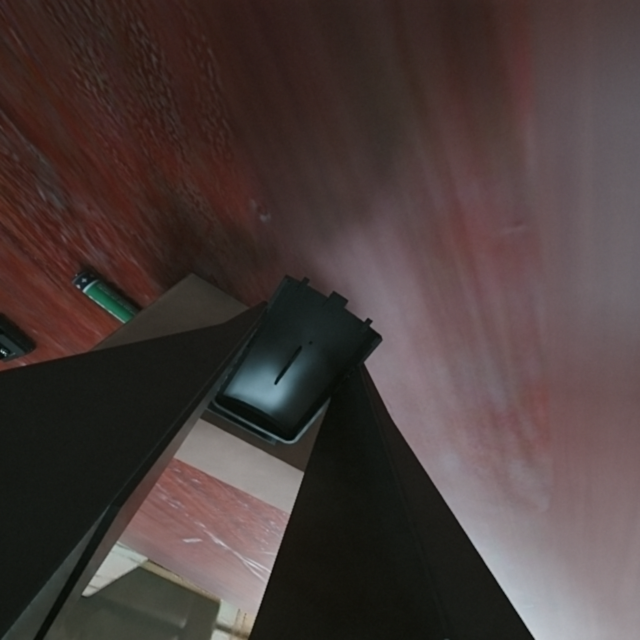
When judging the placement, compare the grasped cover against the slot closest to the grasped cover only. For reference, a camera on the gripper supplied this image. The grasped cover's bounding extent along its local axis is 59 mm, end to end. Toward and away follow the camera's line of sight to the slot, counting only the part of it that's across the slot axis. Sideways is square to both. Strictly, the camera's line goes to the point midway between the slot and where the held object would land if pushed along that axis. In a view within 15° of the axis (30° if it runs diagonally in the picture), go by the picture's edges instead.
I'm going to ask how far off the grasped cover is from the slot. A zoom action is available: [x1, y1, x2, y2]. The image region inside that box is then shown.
[160, 230, 410, 480]
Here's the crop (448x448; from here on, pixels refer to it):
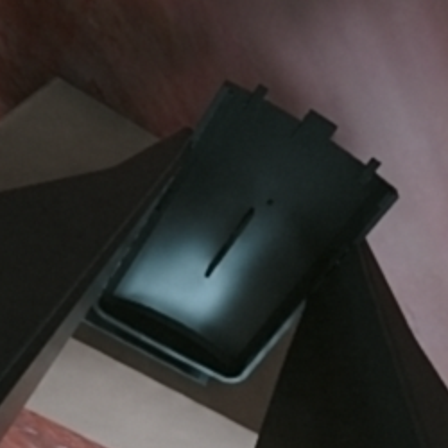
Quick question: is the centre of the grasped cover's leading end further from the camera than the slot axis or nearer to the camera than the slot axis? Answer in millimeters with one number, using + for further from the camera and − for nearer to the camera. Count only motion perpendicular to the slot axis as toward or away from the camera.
-1
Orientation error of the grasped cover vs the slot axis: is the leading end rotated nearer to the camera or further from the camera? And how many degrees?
14° nearer
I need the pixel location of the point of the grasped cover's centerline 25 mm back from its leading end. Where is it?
(225, 257)
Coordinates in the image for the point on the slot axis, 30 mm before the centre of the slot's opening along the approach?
(184, 242)
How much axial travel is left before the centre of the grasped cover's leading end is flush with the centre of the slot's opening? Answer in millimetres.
3 mm
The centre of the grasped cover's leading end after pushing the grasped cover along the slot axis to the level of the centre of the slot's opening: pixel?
(161, 344)
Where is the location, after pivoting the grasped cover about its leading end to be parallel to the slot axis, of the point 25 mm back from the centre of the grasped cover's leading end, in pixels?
(217, 279)
